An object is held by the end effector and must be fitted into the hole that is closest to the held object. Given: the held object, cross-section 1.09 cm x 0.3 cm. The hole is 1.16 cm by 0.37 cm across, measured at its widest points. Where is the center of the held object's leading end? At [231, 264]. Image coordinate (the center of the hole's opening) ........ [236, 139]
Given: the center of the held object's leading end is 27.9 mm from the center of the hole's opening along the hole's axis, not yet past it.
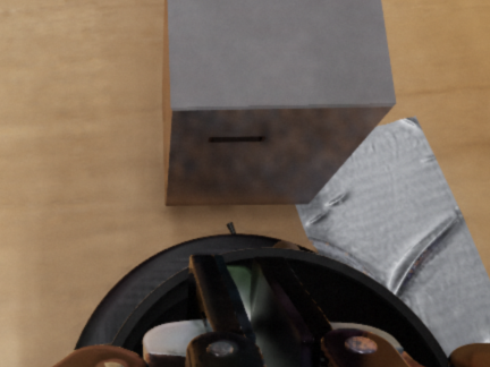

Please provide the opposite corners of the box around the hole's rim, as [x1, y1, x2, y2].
[211, 136, 262, 142]

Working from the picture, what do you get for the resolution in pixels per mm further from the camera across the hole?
1.3

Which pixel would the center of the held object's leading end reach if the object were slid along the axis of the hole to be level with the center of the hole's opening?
[224, 146]

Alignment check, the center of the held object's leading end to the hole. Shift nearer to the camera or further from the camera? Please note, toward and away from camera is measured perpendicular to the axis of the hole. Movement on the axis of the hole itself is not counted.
Nearer

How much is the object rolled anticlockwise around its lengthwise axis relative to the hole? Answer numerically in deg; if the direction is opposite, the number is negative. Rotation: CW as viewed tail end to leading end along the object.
-3

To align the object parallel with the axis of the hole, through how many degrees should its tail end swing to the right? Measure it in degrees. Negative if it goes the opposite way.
1

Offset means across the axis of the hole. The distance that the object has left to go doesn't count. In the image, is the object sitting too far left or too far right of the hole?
Left

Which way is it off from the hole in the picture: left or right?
Left

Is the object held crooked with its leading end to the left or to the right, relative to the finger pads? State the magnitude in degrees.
Can't tell exactly from this view: probably between 12 deg left and 17 deg right. I'd look again from closer, or from another side.

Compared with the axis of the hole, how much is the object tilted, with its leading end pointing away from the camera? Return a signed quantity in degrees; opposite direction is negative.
-8
